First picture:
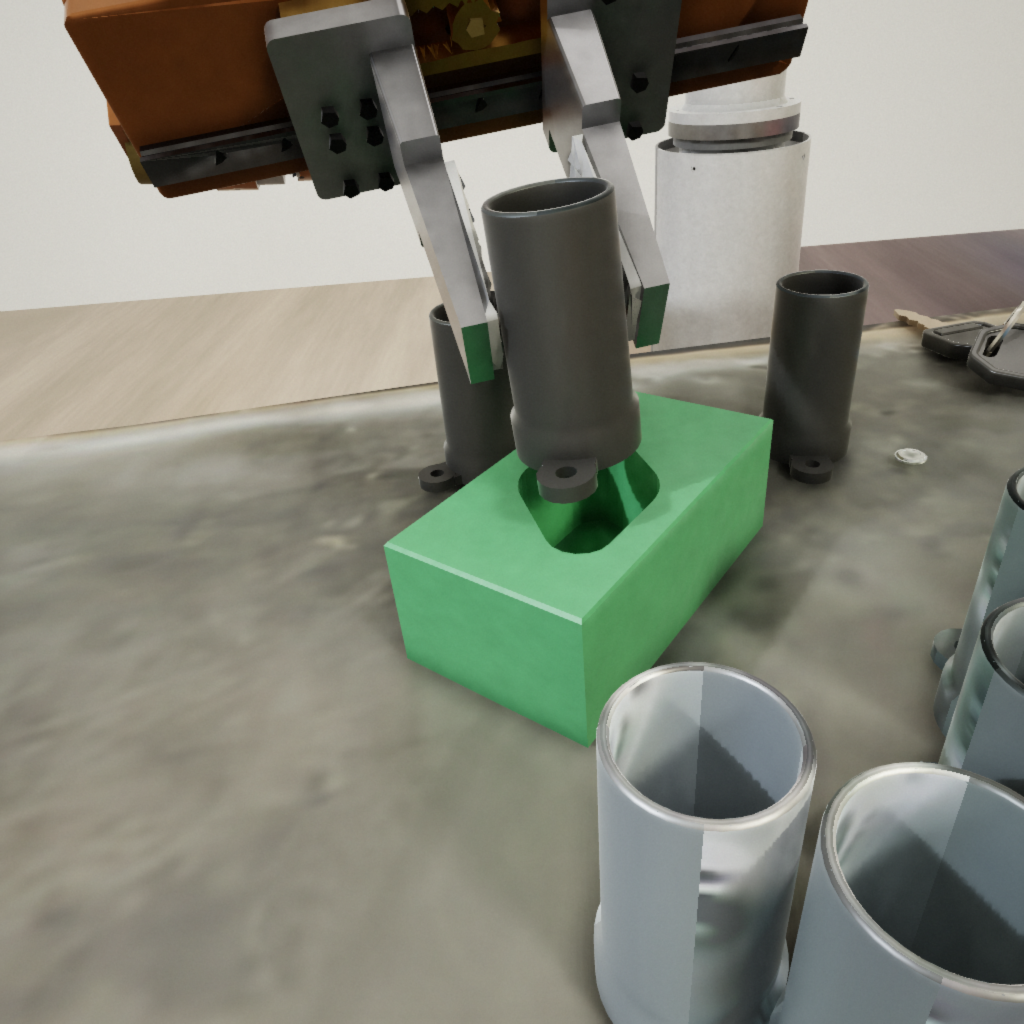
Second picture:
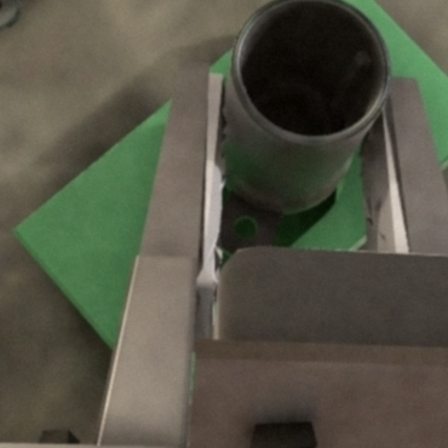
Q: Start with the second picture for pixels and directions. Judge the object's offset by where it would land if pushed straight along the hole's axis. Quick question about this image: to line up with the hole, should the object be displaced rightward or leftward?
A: It should be displaced leftward.
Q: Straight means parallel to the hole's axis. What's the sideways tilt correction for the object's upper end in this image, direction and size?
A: Left, 4.4°
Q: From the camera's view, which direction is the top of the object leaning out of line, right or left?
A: Right
